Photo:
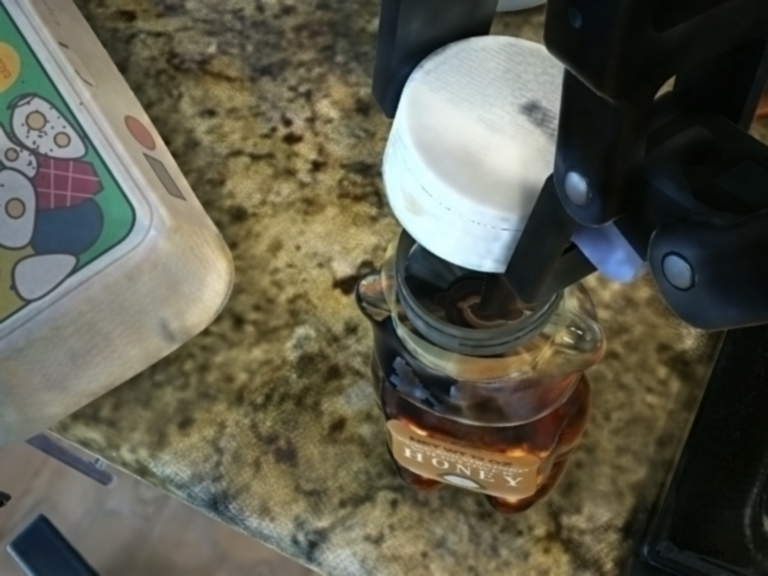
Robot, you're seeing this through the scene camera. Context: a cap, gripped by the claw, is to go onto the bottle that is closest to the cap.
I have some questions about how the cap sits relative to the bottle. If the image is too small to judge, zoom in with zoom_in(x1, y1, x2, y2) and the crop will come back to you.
zoom_in(200, 0, 640, 440)
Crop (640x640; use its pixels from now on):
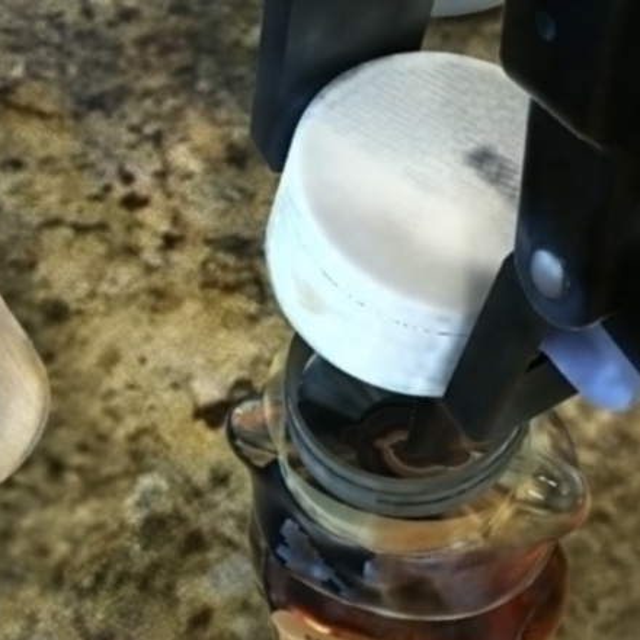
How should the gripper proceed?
Swing the cap's tail end 13° left and 4° closer to the camera, pivoting on its bottom. Move the cap 12 mm closer to the camera. Then push it straight on.
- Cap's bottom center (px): (416, 261)
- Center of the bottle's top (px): (407, 370)
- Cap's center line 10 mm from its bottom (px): (435, 218)
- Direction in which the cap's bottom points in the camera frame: [-0.13, 0.44, 0.89]
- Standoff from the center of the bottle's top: 8 mm
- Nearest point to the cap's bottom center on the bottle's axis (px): (407, 345)
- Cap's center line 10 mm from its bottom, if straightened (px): (417, 220)
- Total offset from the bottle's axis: 13 mm
